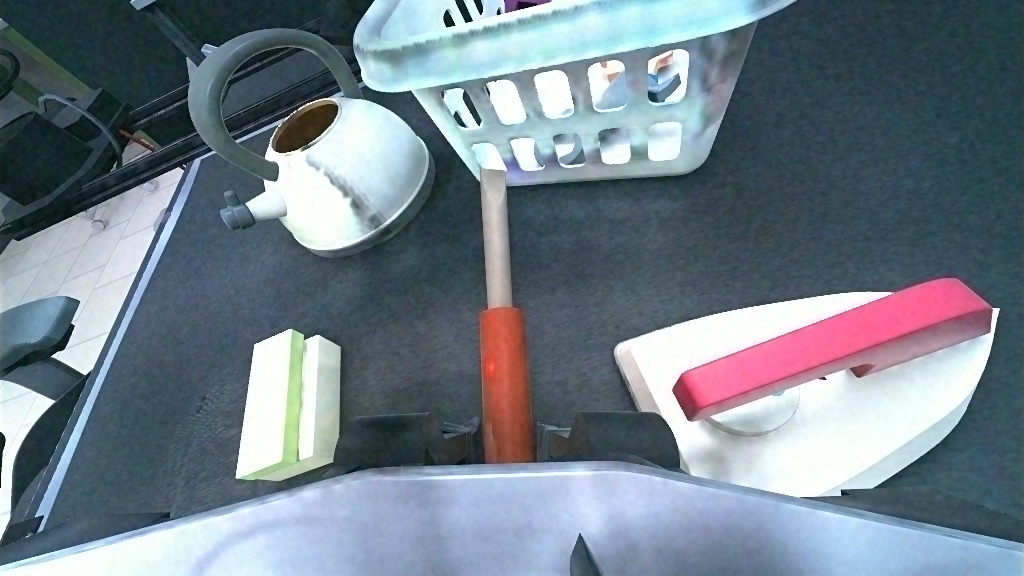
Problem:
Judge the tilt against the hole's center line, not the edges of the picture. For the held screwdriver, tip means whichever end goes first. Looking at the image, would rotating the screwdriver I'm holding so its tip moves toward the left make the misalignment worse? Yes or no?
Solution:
Yes
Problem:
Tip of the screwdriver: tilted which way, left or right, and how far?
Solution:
13° to the left
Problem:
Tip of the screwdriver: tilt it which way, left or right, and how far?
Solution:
13° to the right
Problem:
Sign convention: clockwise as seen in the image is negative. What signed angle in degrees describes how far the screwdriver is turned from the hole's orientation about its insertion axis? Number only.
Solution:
-12
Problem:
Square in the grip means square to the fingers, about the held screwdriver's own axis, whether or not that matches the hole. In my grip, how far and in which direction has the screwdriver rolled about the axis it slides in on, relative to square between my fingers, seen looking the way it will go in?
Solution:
12° clockwise
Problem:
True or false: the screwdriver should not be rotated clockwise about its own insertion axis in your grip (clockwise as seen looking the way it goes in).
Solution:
True
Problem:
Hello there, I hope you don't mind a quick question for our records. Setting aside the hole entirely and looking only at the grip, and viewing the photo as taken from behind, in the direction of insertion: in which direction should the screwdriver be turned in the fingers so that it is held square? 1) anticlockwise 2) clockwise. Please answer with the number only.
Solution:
1
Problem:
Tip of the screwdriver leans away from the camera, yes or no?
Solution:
No
